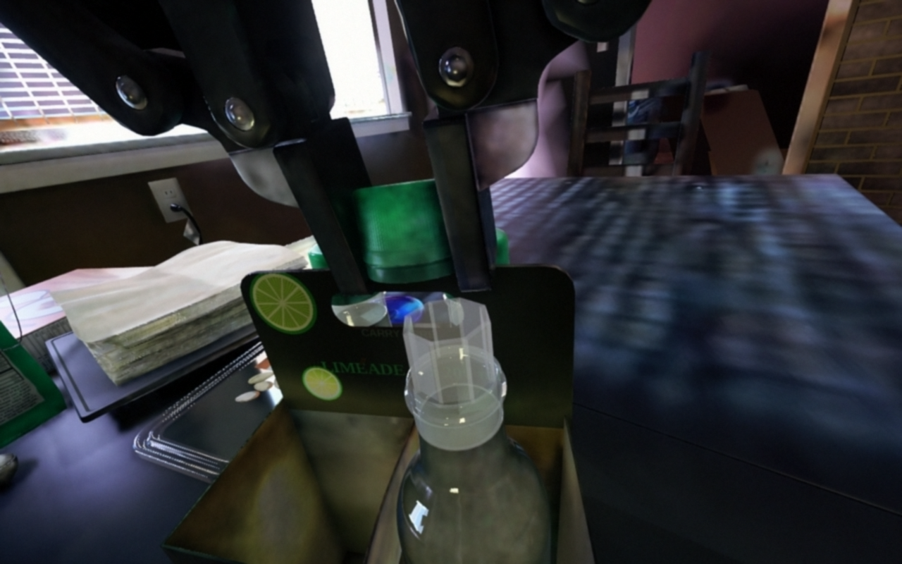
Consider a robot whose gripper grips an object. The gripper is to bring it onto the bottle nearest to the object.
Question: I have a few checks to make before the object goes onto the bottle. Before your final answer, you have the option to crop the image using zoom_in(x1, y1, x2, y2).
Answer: zoom_in(330, 160, 560, 390)
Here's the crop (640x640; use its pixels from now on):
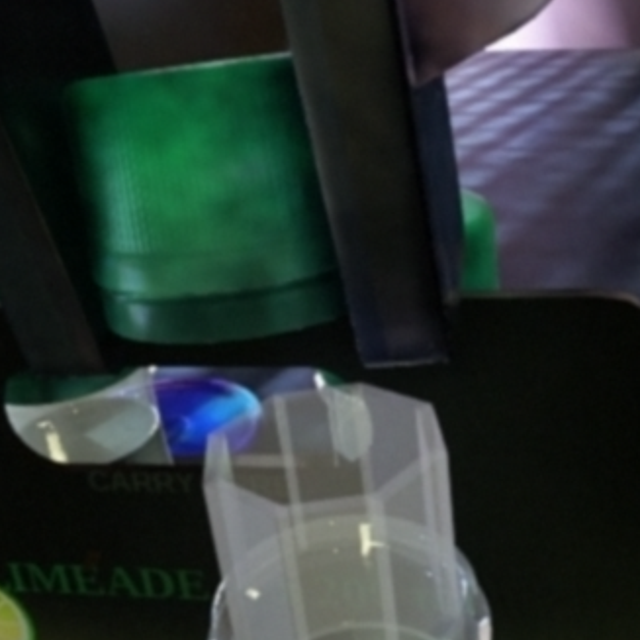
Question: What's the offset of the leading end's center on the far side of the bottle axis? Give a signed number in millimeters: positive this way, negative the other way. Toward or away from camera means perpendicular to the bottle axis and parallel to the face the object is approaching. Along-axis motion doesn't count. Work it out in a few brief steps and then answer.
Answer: Leading end at (248, 299), bottle at (321, 441)
Gap along the axis ≈ 8.7 mm
Pushed straight on, it lands at (262, 384)
Its miss has a component of 66.1 px to the far side
Scale that way ≈ 5.41 px/mm
Offset = 66.1 / 5.41 = 12.2 mm
So: 12.2
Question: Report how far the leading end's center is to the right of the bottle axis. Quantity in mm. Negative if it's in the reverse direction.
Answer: -4.4
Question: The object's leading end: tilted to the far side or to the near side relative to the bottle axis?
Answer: near side
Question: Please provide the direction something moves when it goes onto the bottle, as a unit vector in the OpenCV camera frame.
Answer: [0.12, 0.90, 0.42]
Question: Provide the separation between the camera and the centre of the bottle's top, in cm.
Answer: 8.1 cm
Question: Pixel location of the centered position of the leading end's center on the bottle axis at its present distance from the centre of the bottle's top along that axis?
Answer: (308, 348)
